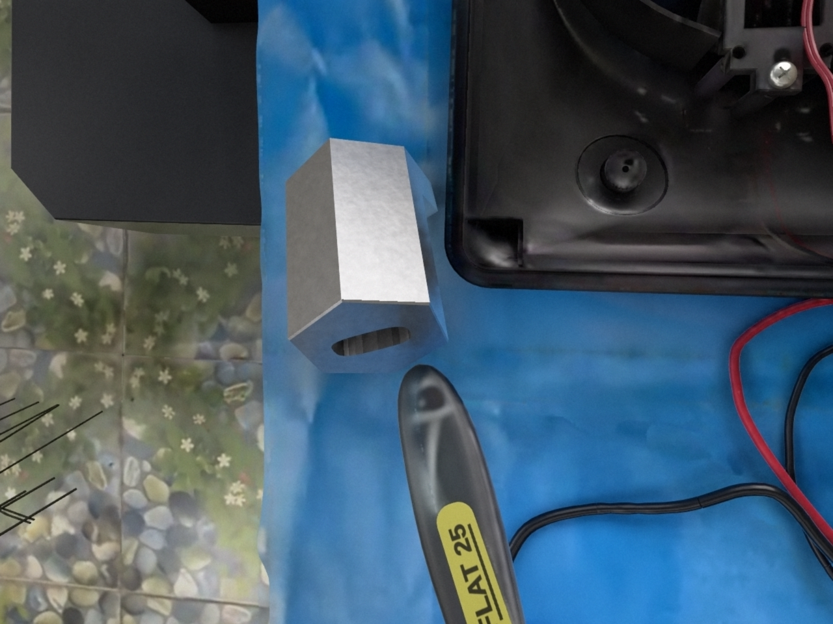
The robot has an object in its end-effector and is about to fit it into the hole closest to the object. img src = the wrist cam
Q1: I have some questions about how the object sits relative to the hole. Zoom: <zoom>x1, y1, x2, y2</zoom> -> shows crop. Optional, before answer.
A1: <zoom>110, 144, 590, 624</zoom>
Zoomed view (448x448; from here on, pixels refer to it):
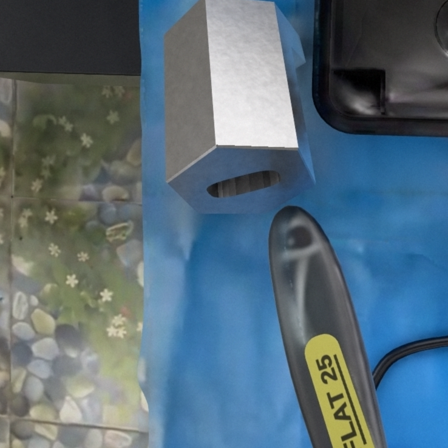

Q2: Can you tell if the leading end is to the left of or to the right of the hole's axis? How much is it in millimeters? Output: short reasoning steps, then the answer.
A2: Leading end at [287, 207], hole at [244, 184]
Gap along the axis ≈ 3.5 mm
Pushed straight in, it lands at [285, 196]
Its miss has a component of 39.8 px right
Scale that way ≈ 3.41 px/mm
Offset = 39.8 / 3.41 = 11.7 mm
=> right, 11.7 mm

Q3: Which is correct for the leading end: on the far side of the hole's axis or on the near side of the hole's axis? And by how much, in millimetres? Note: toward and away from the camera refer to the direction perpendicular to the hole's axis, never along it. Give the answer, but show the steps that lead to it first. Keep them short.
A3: Leading end at [287, 207], hole at [244, 184]
Gap along the axis ≈ 3.5 mm
Pushed straight in, it lands at [285, 196]
Its miss has a component of 17.5 px to the far side
Scale that way ≈ 1.6 px/mm
Offset = 17.5 / 1.6 = 10.9 mm
=> far side, 10.9 mm

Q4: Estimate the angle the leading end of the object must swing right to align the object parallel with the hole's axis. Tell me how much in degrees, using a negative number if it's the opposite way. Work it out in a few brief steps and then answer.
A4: Leading end at [287, 207]
50 mm back along its center line: [333, 380]
If it were straight, that would be at [312, 384]
The difference has a component of 20.7 px right
At about 3.97 px/mm, that's 20.7 / 3.97 = 5.2 mm
Its tail end leans asin(5.2 / 50) = 6° that way, so its leading end points left
=> +6

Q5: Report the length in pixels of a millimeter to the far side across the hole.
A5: 1.7

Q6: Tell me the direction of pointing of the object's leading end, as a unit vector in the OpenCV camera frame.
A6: [-0.23, -0.82, 0.52]

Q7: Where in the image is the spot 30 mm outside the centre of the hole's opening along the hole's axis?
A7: [254, 286]

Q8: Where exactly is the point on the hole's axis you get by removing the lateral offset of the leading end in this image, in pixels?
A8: [245, 195]

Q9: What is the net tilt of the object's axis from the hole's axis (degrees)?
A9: 6°
